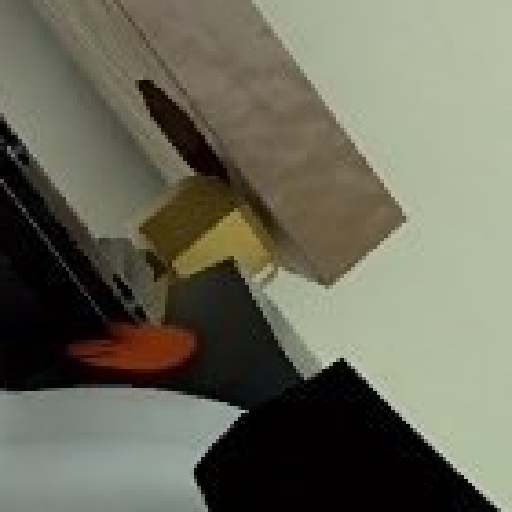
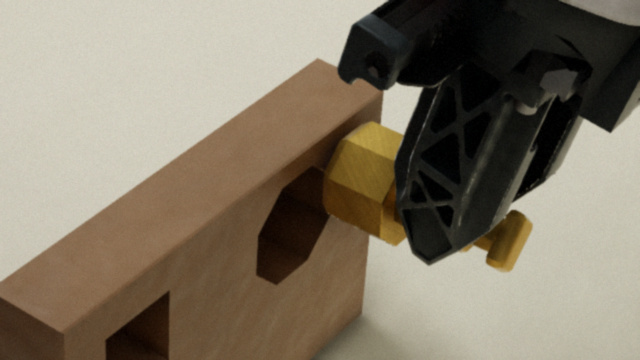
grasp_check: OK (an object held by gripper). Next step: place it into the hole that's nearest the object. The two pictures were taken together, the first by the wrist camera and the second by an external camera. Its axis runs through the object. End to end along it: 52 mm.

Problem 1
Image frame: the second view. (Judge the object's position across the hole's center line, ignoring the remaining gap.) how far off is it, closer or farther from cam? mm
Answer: farther, 7.9 mm
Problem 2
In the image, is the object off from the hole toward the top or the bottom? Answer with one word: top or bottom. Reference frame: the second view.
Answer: top
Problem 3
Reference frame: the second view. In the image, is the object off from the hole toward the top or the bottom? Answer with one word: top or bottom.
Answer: top
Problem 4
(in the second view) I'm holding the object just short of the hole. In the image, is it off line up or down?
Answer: up
